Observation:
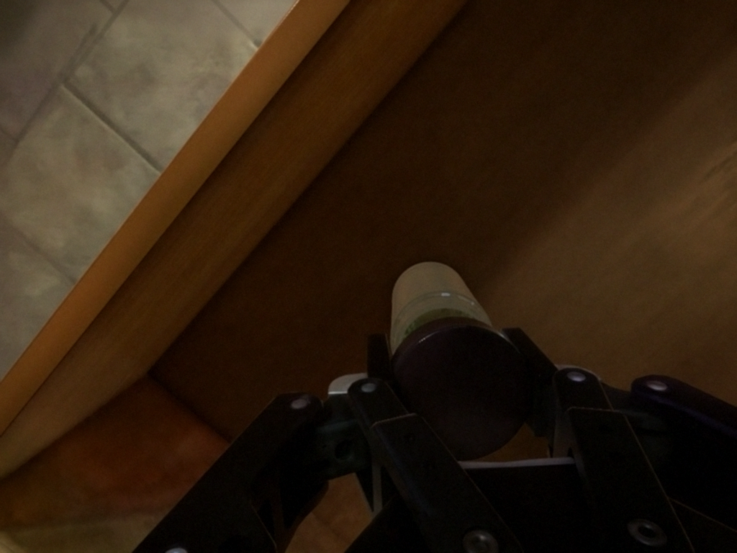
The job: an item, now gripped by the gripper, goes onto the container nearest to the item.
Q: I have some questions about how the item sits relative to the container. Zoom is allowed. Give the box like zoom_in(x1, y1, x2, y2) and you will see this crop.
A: zoom_in(340, 250, 550, 460)
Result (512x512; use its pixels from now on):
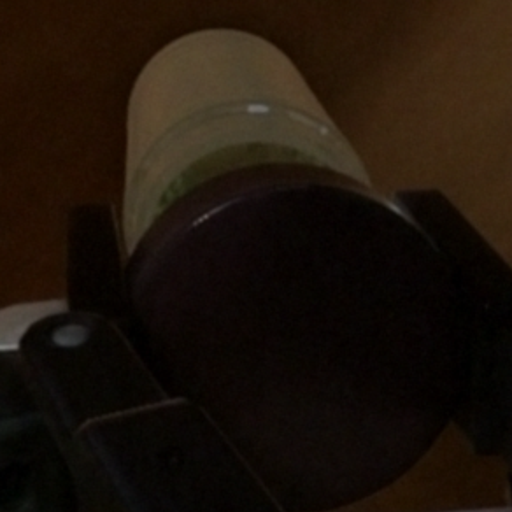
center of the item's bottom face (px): (276, 319)
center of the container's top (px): (256, 248)
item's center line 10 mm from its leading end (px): (292, 349)
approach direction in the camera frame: [0.07, -0.19, 0.98]
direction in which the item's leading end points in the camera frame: [-0.02, -0.15, 0.99]
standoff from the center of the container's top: 22.3 mm
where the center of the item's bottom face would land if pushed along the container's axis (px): (260, 260)
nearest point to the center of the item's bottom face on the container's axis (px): (272, 306)

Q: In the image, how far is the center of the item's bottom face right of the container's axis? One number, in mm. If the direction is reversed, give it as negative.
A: 0.2

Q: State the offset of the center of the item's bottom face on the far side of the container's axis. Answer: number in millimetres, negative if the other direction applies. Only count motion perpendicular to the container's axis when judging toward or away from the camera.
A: 2.0

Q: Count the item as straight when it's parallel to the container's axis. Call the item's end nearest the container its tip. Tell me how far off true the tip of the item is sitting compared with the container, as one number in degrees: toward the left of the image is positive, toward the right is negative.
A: 5.4°

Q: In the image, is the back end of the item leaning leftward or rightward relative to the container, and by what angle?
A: Rightward, 5.4°
